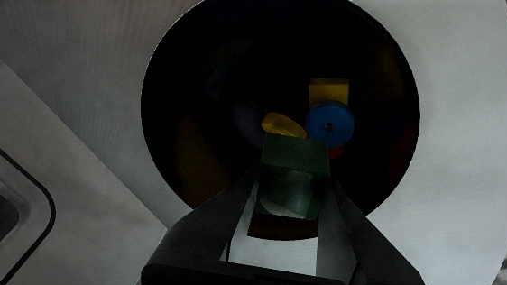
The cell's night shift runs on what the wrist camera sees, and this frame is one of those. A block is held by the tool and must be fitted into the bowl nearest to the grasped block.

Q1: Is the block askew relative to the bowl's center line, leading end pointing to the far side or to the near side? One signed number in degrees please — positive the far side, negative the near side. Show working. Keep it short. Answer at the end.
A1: If it were straight, the block would be seen about 30° from end-on
It's seen about 38° from end-on
Its rear end leans 38 - 30 = 8° to the far side, so its leading end points to the near side
Answer: -8

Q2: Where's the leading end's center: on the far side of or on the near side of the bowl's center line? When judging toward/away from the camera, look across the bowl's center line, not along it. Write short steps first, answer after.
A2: Leading end at [291, 161], bowl at [278, 142]
Gap along the axis ≈ 3.7 mm
Pushed straight in, it lands at [291, 158]
Its miss has a component of 14.5 px to the far side
Scale that way ≈ 1.38 px/mm
Offset = 14.5 / 1.38 = 10.5 mm
Answer: far side

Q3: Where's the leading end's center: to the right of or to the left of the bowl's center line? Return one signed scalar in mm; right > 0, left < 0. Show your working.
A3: Leading end at [291, 161], bowl at [278, 142]
Gap along the axis ≈ 3.7 mm
Pushed straight in, it lands at [291, 158]
Its miss has a component of 15.1 px right
Scale that way ≈ 1.57 px/mm
Offset = 15.1 / 1.57 = 9.6 mm
Answer: +9.6

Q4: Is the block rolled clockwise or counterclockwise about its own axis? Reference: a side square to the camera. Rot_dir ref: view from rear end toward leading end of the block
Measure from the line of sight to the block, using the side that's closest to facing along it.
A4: clockwise

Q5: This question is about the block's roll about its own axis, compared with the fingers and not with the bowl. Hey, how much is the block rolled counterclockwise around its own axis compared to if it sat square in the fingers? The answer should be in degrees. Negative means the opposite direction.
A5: +1

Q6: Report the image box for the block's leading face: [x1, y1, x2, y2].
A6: [259, 131, 327, 186]

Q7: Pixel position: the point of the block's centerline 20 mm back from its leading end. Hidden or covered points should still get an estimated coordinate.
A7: [290, 182]

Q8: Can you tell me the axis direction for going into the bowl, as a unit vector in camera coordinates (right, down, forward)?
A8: [0.04, -0.51, 0.86]

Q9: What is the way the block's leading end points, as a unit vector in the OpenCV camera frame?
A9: [0.04, -0.61, 0.79]

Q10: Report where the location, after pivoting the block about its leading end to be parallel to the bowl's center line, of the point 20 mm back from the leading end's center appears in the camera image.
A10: [290, 178]

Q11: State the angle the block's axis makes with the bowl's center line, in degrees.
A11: 8
